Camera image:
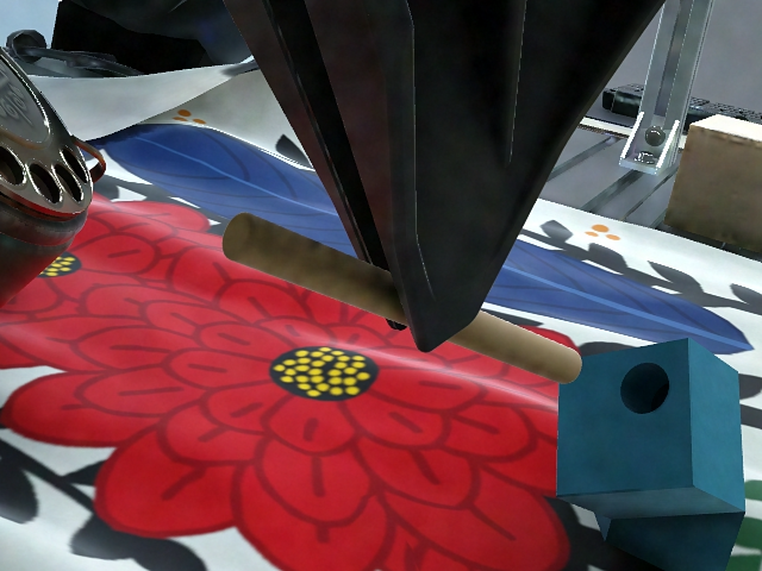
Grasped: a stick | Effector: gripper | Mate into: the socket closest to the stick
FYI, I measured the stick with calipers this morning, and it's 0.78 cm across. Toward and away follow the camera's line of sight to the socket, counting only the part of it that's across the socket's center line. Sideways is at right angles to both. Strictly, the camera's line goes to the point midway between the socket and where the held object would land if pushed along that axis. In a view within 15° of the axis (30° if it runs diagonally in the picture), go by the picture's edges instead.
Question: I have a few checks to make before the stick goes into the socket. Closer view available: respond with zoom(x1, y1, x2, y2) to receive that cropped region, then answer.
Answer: zoom(470, 240, 730, 500)
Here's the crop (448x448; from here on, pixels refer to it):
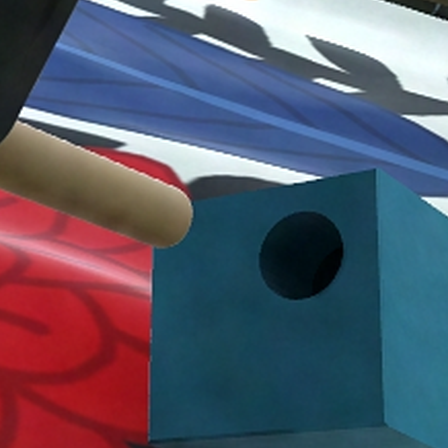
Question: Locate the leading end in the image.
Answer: (167,218)
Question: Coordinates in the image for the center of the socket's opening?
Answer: (300,255)
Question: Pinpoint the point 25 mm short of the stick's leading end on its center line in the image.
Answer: (42,168)
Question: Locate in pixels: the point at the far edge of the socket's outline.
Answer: (266,235)
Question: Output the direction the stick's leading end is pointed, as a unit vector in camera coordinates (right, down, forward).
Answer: [0.69, 0.28, 0.66]
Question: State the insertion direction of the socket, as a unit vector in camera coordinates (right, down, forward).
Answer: [0.66, 0.36, 0.66]
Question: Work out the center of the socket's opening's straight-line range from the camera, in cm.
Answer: 23.6 cm
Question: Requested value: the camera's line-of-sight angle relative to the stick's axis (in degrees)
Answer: 36.6°
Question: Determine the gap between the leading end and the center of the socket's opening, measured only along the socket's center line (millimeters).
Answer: 28.7 mm
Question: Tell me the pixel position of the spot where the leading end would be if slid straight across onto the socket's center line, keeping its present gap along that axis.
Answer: (186,187)
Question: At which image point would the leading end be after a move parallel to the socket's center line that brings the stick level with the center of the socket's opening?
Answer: (283,283)
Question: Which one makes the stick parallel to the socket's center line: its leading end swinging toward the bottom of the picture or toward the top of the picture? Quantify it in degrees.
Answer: down, 4.6°
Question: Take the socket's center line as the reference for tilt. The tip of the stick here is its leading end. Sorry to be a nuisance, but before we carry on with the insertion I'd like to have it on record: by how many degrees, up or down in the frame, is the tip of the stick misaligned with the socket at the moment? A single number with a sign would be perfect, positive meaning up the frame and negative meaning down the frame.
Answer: +4.6°
